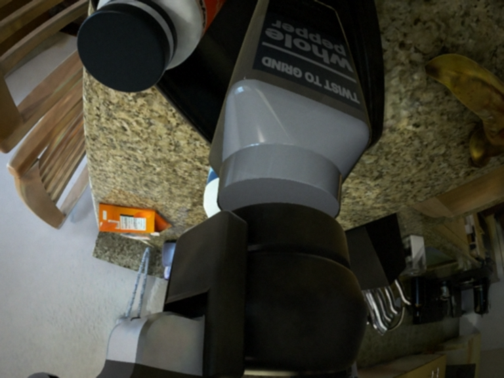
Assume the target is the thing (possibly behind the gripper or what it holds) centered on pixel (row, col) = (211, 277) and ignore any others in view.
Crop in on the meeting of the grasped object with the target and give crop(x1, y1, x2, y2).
crop(110, 88, 400, 378)
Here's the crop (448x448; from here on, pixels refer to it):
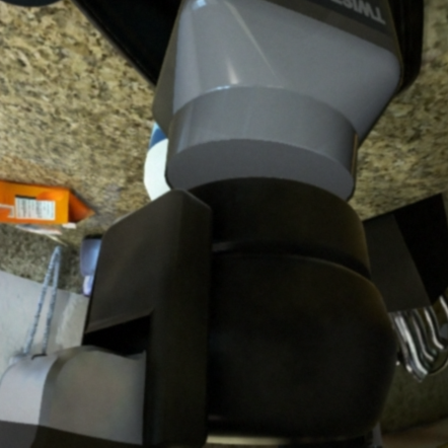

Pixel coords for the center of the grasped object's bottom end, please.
(256, 243)

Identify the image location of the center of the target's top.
(258, 190)

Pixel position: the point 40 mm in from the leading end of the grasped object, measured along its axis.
(251, 429)

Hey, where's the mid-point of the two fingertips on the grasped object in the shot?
(248, 265)

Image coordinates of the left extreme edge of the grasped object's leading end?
(151, 238)

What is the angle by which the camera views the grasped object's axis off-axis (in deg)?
59.0°

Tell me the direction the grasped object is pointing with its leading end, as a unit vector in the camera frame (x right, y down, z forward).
[0.06, -0.72, 0.69]

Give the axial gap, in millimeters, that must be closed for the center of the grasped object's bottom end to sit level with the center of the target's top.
10.2 mm

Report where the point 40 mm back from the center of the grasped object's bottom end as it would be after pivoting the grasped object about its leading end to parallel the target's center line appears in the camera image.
(234, 425)

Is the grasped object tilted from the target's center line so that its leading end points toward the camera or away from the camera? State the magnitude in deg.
away, 14.3°

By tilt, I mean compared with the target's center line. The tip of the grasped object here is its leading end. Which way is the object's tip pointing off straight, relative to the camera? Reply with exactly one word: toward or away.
away

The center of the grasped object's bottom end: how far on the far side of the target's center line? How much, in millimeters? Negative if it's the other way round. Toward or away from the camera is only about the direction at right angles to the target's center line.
6.0

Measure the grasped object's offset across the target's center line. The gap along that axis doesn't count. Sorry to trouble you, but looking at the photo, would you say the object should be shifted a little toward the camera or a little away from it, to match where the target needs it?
toward

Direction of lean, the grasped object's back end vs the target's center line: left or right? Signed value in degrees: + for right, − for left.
4.3

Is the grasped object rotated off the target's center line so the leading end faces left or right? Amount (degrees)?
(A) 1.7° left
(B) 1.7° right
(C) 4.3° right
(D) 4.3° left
D

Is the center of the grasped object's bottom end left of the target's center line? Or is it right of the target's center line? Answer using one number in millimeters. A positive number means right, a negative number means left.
0.7

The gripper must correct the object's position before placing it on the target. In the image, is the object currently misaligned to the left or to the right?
To the right
